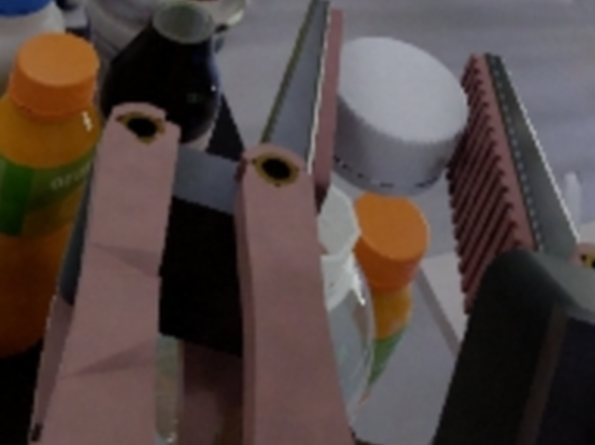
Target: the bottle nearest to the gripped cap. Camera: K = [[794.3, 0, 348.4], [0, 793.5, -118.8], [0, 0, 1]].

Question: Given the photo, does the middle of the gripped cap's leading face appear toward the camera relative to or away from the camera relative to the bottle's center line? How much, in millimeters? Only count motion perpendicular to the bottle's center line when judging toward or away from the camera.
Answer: 5 mm toward

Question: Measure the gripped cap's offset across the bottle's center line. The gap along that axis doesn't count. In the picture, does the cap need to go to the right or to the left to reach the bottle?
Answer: It needs to go to the left.

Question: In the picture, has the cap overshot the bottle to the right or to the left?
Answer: It has overshot to the right.

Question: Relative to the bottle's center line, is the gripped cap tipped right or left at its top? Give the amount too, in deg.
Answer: 1° left

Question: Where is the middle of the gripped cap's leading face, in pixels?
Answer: (376, 137)

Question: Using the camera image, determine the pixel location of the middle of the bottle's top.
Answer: (310, 216)

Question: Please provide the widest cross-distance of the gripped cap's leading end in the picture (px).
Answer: 148

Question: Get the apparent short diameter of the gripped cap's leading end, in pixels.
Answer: 99

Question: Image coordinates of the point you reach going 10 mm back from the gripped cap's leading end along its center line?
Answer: (392, 102)

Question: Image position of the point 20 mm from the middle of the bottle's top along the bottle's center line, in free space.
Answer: (337, 157)

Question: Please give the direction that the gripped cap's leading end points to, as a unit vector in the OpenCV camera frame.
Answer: [-0.31, 0.85, 0.43]

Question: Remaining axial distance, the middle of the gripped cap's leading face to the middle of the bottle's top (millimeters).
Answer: 35 mm

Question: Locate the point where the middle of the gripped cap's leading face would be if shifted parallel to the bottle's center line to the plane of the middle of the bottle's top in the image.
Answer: (324, 244)
